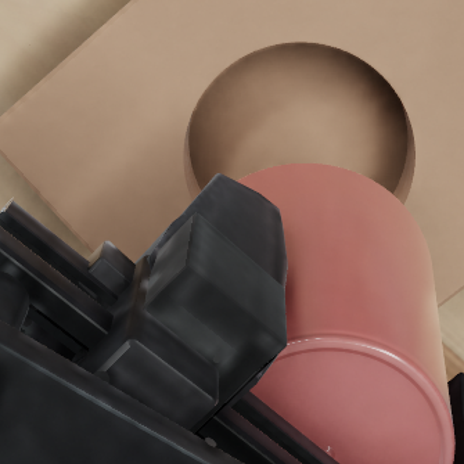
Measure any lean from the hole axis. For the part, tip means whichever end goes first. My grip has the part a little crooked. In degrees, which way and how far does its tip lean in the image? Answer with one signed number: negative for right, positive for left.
2°

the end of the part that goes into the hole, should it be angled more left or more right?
right

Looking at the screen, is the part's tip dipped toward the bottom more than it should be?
No

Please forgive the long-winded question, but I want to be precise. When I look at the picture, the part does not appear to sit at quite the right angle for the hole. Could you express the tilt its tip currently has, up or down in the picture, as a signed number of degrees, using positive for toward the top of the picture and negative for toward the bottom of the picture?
+4°

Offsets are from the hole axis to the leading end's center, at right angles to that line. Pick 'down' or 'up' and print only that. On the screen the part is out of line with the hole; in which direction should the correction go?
up

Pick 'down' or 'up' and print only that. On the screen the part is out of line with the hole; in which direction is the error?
down
